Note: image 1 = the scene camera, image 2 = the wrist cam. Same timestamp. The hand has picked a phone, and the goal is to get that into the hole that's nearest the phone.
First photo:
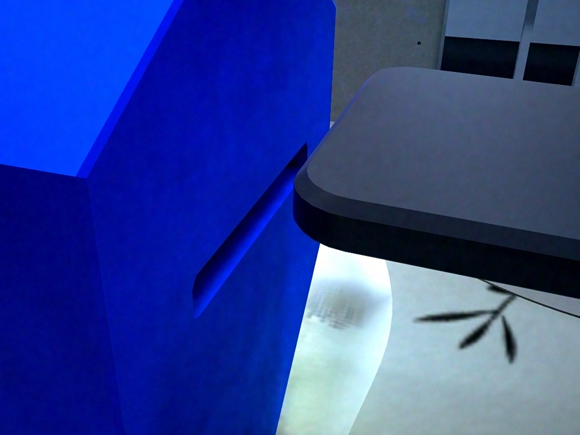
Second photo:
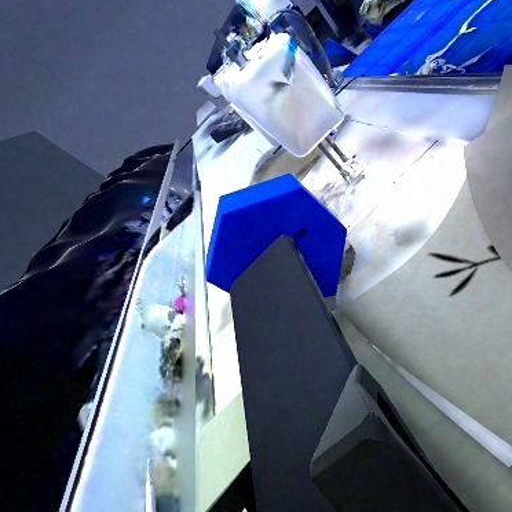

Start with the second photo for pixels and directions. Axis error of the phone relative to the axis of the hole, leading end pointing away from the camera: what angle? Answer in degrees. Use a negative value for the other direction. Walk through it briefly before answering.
If it were straight, the phone would be seen about 41° from end-on
It's seen about 42° from end-on
Its rear end leans 42 - 41 = 1° away from the camera, so its leading end points toward the camera
Answer: -1

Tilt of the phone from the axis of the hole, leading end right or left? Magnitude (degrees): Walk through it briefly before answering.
Leading end at (258, 260)
50 mm back along its center line: (272, 306)
If it were straight, that would be at (271, 305)
The difference has a component of 0.4 px right
At about 1.4 px/mm, that's 0.4 / 1.4 = 0.3 mm
Its rear end leans asin(0.3 / 50) = 0° that way
Answer: 0°

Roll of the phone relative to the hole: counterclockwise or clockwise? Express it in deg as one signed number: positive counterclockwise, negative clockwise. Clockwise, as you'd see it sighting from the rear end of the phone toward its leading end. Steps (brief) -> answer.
Across its leading end, its midline runs from (234, 283) to (283, 235)
Matched to the hole, that would run from (234, 283) to (283, 236)
So it's rolled about 1° counterclockwise
Answer: 1

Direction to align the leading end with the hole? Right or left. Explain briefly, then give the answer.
Leading end at (258, 260), hole at (279, 254)
Gap along the axis ≈ 18.7 mm
Pushed straight in, it lands at (255, 247)
Its miss has a component of 20.2 px left
Scale that way ≈ 1.03 px/mm
Offset = 20.2 / 1.03 = 19.6 mm
Answer: Right

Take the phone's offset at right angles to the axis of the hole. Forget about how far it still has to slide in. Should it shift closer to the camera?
No

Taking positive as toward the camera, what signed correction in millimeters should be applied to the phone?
-18.8 mm
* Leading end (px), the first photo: (336, 130)
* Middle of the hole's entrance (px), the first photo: (262, 212)
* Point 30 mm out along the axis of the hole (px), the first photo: (387, 234)
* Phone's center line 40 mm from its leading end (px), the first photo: (547, 162)
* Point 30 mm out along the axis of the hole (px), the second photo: (287, 276)
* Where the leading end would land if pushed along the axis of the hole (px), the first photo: (249, 119)

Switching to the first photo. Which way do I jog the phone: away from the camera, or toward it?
away

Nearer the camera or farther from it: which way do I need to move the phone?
Farther from it.
